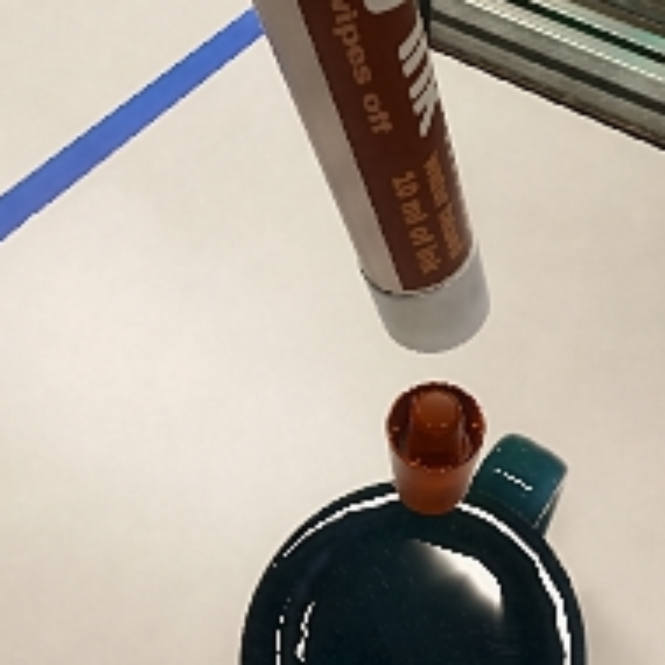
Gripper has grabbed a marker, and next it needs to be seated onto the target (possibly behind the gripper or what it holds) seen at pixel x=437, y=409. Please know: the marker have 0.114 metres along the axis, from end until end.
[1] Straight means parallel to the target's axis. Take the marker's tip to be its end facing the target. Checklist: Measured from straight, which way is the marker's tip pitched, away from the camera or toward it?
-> The tip is pitched 2° away from the camera.

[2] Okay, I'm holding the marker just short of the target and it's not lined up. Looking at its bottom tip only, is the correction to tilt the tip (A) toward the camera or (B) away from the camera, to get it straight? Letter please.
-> A

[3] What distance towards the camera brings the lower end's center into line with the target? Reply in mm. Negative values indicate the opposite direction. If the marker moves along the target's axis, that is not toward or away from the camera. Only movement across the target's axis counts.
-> 7

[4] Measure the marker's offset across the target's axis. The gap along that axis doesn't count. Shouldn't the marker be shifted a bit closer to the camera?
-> Yes

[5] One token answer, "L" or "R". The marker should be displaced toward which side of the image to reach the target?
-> R

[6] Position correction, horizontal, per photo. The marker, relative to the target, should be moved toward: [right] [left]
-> Right

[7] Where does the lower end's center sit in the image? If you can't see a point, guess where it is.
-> [435, 306]

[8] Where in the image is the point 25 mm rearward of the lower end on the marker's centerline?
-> [404, 208]

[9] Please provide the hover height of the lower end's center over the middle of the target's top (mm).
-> 22

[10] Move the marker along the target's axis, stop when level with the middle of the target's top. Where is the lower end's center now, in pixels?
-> [430, 376]

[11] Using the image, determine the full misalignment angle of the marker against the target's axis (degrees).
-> 13
